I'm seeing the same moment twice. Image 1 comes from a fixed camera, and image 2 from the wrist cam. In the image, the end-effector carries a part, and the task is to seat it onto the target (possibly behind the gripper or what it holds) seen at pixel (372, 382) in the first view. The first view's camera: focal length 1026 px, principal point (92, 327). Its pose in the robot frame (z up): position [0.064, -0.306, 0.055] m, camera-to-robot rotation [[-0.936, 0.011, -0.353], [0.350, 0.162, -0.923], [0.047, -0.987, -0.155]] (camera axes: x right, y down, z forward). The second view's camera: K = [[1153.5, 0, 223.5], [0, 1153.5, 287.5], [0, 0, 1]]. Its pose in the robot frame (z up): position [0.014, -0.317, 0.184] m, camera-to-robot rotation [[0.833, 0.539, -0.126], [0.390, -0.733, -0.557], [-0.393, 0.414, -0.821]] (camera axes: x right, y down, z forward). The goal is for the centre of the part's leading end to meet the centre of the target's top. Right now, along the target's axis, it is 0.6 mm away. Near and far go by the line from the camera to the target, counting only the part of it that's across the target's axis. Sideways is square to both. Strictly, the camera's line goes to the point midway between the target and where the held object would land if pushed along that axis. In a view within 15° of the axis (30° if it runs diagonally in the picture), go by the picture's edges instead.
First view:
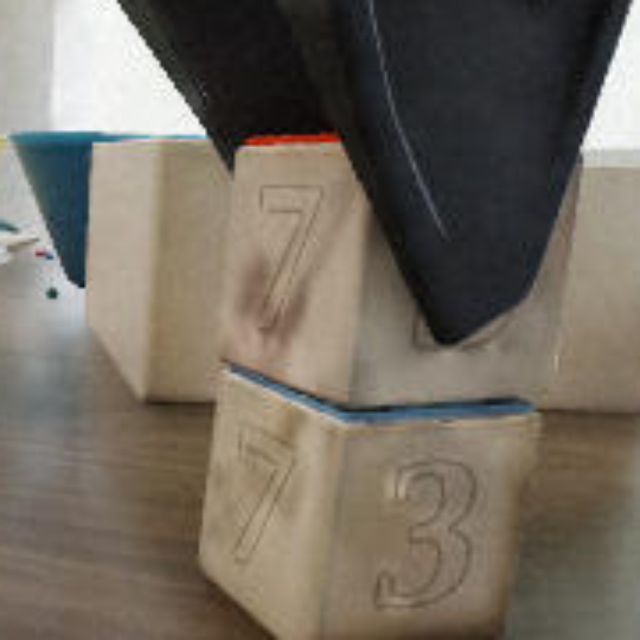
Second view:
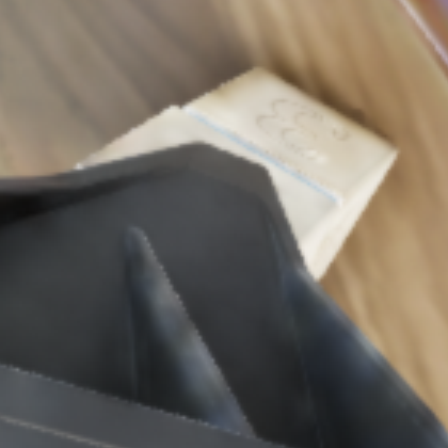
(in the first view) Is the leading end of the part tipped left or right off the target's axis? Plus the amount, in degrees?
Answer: 1° right
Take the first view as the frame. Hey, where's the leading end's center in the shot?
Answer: (375, 377)
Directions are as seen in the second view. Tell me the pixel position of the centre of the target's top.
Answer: (223, 227)
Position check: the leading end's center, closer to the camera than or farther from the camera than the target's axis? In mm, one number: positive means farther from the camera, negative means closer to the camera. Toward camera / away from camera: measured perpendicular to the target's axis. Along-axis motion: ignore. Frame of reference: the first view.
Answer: 0
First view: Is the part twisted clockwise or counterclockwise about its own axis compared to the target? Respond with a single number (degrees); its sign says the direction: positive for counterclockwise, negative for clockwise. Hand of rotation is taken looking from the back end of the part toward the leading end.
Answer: +1
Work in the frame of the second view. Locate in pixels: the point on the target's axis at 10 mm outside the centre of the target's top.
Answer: (196, 251)
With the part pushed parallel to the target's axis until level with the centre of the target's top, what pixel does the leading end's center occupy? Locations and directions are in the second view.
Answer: (222, 225)
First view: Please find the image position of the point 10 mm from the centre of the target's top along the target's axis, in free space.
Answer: (379, 303)
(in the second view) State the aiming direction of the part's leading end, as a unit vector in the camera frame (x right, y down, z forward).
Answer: [0.39, -0.44, 0.81]
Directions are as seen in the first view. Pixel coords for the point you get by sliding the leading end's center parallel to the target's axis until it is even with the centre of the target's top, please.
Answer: (375, 382)
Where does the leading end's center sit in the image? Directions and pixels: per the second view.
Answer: (220, 226)
